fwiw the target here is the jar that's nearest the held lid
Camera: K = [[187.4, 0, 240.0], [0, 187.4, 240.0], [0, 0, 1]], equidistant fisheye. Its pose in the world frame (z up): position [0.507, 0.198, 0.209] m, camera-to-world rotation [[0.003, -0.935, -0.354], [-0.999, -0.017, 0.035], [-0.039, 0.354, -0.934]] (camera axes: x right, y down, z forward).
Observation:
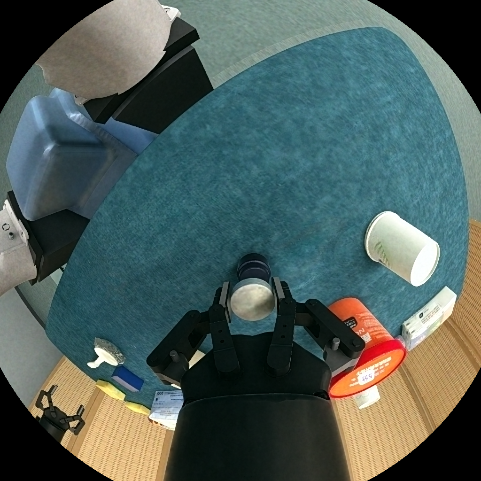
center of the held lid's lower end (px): (252, 296)
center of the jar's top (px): (254, 280)
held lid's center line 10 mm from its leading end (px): (252, 302)
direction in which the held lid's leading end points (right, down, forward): [0.04, -0.27, 0.96]
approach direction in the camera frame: [0.04, -0.35, 0.93]
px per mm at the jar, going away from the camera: 0.7
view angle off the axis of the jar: 33.1°
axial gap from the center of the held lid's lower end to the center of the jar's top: 35.8 mm
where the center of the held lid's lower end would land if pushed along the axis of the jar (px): (251, 276)
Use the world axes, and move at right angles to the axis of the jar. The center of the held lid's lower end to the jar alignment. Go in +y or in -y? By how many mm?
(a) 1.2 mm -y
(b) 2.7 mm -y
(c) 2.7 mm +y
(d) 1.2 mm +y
b
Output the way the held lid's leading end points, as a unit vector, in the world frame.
[-0.09, 0.00, -1.00]
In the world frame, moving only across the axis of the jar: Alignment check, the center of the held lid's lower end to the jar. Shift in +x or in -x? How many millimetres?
5.4 mm -x
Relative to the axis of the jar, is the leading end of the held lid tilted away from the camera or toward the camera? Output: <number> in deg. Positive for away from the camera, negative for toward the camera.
5.1
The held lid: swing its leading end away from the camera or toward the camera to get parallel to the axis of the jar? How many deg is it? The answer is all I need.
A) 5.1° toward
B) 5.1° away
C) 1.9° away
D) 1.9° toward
A
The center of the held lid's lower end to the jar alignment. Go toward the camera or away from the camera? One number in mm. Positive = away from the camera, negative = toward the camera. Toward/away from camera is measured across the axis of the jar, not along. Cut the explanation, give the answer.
5.6
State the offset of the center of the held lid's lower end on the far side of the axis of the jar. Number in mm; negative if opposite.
-5.6
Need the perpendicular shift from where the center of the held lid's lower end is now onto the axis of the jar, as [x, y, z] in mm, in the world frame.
[-5.4, -2.7, 0.0]
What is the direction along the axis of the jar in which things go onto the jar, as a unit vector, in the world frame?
[0.00, 0.00, -1.00]
